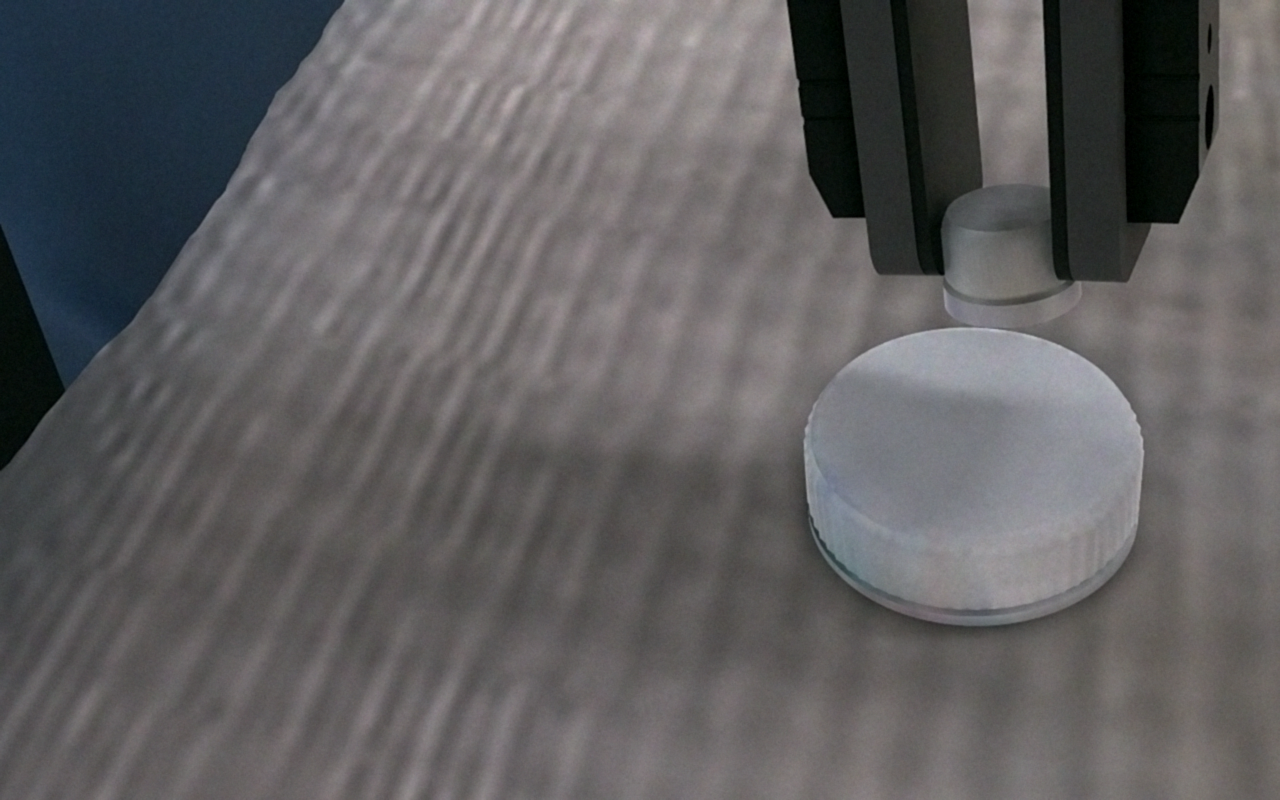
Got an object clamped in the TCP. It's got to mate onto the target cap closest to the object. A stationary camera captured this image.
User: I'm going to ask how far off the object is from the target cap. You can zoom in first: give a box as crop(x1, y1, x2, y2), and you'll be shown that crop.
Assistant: crop(540, 60, 1280, 800)
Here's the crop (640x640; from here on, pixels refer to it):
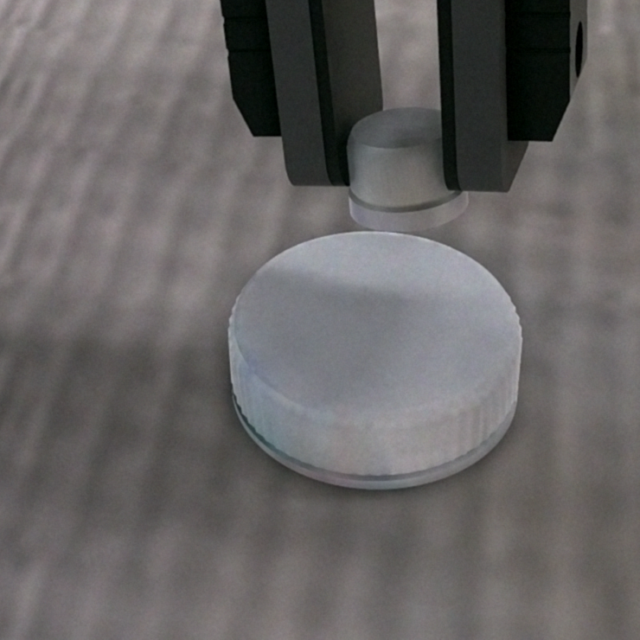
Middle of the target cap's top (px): (373, 316)
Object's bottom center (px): (408, 205)
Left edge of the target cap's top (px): (231, 311)
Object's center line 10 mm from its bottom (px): (401, 130)
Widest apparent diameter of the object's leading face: 118 px
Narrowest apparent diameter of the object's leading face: 50 px
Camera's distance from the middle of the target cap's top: 22.0 cm
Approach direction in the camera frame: [0.09, 0.75, 0.66]
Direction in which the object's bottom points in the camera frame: [0.18, 0.87, 0.47]
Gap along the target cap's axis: 21.0 mm
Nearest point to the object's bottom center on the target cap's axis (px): (376, 191)
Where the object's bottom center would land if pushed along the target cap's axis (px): (403, 332)
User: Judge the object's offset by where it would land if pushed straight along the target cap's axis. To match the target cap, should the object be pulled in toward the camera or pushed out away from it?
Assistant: Pushed out
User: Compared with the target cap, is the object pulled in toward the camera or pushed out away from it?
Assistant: Pulled in
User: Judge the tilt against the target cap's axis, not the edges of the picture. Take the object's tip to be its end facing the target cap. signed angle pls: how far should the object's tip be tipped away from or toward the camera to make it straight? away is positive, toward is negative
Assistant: +12°
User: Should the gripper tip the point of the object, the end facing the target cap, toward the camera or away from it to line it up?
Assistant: Away from it
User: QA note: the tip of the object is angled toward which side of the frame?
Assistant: Right
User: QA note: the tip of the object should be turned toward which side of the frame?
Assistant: Left
